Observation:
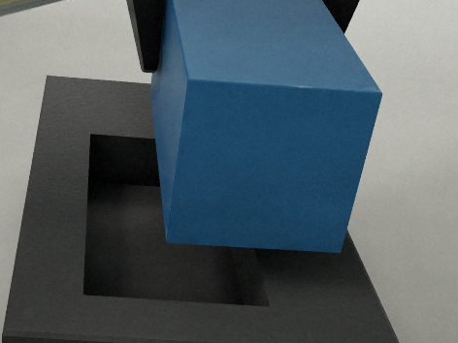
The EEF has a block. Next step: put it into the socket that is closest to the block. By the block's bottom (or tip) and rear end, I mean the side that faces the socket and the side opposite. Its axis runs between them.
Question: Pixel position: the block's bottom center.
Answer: (231,160)
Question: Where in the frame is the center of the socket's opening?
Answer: (166,207)
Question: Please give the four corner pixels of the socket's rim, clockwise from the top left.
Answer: (90,133), (226,144), (269,306), (83,294)
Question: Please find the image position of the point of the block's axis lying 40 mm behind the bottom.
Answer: (256,16)
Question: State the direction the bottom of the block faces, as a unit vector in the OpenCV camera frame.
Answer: [-0.09, 0.85, 0.52]
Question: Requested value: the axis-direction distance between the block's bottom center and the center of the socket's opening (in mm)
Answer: 11 mm
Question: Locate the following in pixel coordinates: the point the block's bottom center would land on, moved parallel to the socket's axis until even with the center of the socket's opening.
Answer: (225,196)
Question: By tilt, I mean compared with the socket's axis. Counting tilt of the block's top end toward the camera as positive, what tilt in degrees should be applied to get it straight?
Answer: -2°
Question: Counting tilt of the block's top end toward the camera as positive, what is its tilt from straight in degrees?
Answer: 2°
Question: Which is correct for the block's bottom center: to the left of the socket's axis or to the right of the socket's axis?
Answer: Right
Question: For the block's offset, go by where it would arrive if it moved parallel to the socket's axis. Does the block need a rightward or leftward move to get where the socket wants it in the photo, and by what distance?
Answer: Leftward, 15 mm
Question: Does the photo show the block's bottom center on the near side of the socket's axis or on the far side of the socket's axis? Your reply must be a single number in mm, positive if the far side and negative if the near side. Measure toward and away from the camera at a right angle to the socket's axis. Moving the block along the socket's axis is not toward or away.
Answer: 10
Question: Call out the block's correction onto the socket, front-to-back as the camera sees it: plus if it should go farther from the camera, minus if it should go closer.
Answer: -10 mm
